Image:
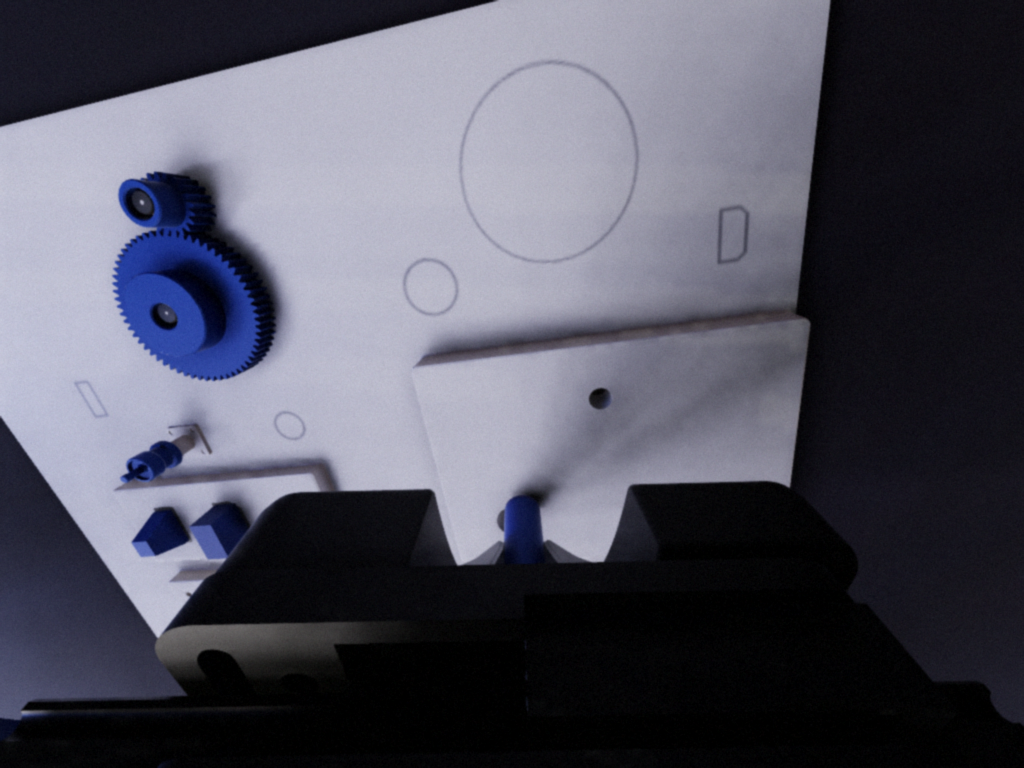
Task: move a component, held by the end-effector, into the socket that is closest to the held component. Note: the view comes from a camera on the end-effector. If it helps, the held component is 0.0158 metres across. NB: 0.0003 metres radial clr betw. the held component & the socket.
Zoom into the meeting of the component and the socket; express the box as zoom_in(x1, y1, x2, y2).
zoom_in(410, 410, 590, 590)
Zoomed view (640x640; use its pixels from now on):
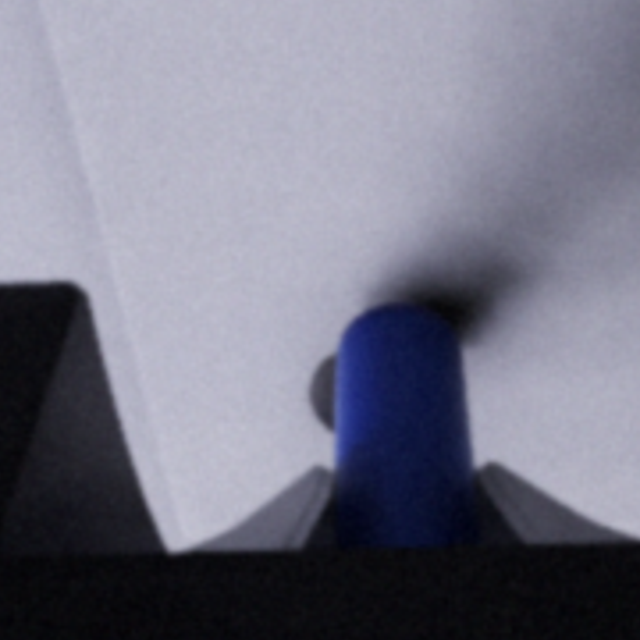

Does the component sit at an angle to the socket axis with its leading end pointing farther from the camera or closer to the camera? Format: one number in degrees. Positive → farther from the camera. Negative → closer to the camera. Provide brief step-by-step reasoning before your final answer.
If it were straight, the component would be seen about 40° from end-on
It's seen about 37° from end-on
Its back end leans 40 - 37 = 3° closer to the camera, so its leading end points farther from the camera
=> 3

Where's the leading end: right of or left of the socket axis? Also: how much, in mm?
2.8 mm right

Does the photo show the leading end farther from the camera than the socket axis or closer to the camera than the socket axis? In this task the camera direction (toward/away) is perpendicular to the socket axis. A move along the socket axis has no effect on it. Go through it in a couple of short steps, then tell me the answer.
Leading end at (399, 353), socket at (373, 397)
Gap along the axis ≈ 4.0 mm
Pushed straight in, it lands at (401, 332)
Its miss has a component of 67.7 px closer to the camera
Scale that way ≈ 6.12 px/mm
Offset = 67.7 / 6.12 = 11.1 mm
=> Closer

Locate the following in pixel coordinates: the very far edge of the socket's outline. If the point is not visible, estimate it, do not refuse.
(368, 446)

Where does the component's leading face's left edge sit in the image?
(336, 349)

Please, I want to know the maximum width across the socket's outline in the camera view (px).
126

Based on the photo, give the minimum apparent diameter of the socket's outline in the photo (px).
100

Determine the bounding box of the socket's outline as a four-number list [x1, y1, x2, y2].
[310, 345, 436, 446]

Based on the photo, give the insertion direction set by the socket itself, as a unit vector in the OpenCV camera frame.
[0.09, -0.38, 0.92]

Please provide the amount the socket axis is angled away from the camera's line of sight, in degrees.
42

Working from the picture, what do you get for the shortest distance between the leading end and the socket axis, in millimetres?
11.4
